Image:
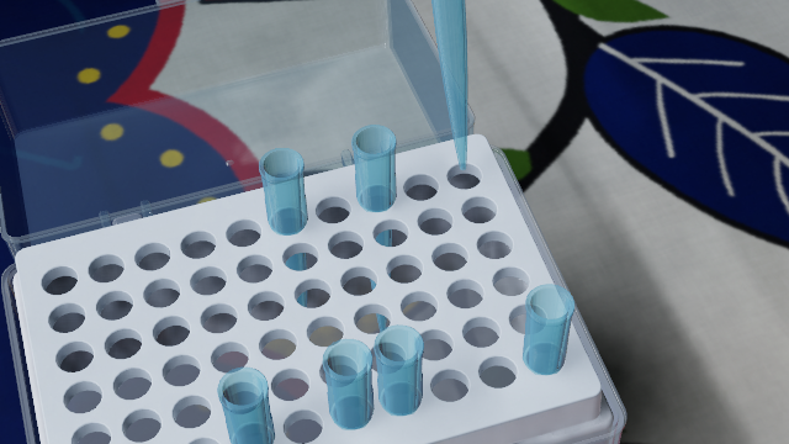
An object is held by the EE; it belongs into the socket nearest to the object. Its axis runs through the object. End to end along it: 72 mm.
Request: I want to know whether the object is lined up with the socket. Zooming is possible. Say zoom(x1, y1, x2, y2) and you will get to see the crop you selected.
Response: zoom(380, 30, 550, 200)
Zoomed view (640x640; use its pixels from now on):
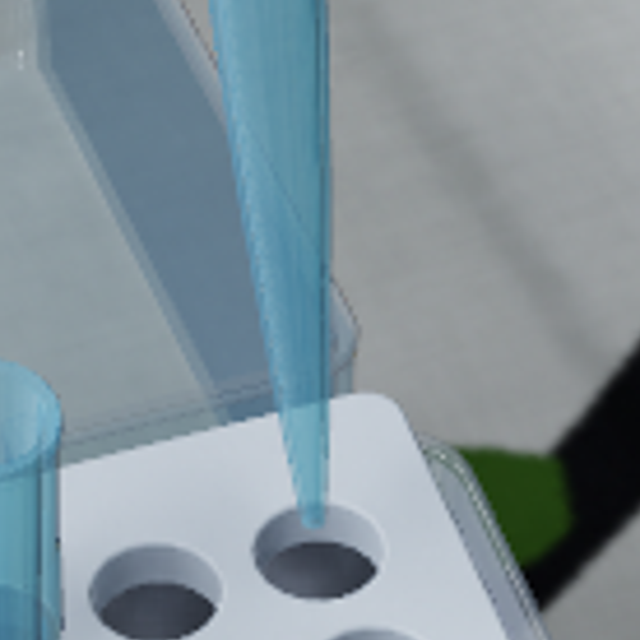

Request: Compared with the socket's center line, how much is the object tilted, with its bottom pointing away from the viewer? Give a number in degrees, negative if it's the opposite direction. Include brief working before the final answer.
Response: Bottom at (313, 521)
30 mm back along its center line: (279, 131)
If it were straight, that would be at (312, 173)
The difference has a component of 45.7 px away from the viewer
At about 12.55 px/mm, that's 45.7 / 12.55 = 3.6 mm
Its rear end leans asin(3.6 / 30) = 7° that way, so its bottom points toward the viewer
Answer: -7

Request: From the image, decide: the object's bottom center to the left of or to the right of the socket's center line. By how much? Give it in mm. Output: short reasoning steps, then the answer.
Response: Bottom at (313, 521), socket at (319, 549)
Gap along the axis ≈ 2.9 mm
Pushed straight in, it lands at (314, 552)
Its miss has a component of 5.8 px to the left
Scale that way ≈ 16.35 px/mm
Offset = 5.8 / 16.35 = 0.4 mm
Answer: left, 0.4 mm

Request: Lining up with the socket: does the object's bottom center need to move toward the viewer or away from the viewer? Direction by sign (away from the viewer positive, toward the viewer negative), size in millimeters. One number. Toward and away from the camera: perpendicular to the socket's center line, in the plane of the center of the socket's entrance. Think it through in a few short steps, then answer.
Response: Bottom at (313, 521), socket at (319, 549)
Gap along the axis ≈ 2.9 mm
Pushed straight in, it lands at (314, 552)
Its miss has a component of 2.5 px toward the viewer
Scale that way ≈ 12.39 px/mm
Offset = 2.5 / 12.39 = 0.2 mm
Answer: +0.2

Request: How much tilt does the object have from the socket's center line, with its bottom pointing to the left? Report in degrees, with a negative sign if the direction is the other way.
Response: -4

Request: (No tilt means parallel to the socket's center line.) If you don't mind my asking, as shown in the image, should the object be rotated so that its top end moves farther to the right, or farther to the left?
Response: Its top end should move 4° farther to the right.

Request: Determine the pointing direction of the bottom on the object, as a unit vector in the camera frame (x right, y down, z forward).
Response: [0.10, 0.72, 0.69]

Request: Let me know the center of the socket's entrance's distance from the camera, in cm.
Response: 34.1 cm

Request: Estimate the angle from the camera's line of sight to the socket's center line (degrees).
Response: 41°

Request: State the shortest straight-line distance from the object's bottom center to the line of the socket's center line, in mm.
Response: 0.4 mm
